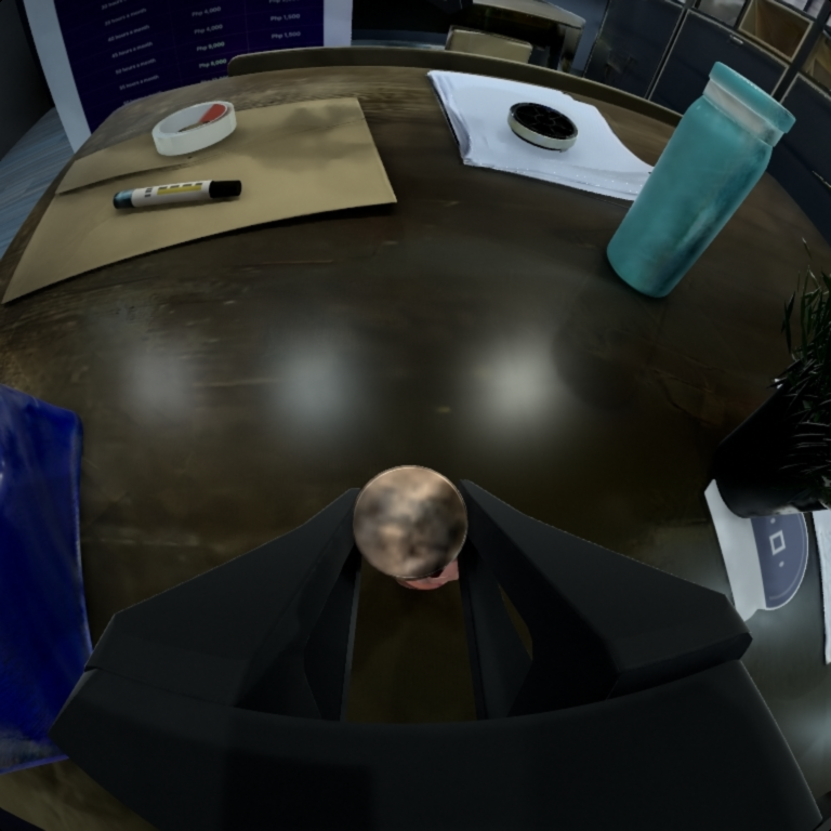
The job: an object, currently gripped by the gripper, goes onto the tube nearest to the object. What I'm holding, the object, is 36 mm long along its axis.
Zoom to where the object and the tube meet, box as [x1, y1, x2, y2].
[330, 460, 520, 650]
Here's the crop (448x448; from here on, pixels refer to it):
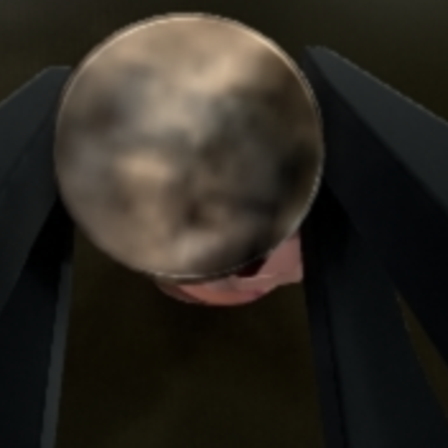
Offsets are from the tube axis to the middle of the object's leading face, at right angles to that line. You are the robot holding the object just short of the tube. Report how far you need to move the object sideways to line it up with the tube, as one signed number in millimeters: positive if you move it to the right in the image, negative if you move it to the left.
+10.1 mm
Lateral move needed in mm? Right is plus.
10.1 mm
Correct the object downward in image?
Yes
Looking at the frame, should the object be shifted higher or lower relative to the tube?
Lower
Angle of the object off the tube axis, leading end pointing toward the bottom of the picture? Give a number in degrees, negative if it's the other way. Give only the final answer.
0.2
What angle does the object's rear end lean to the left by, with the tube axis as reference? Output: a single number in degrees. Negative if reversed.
5.0
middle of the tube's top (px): [258, 216]
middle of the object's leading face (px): [186, 186]
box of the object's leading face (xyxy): [86, 90, 285, 285]
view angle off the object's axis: 6.6 deg
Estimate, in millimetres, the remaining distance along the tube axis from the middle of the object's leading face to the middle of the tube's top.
Can't tell exactly when looking along the axis: about 0 to 10 mm. A side view would settle it.
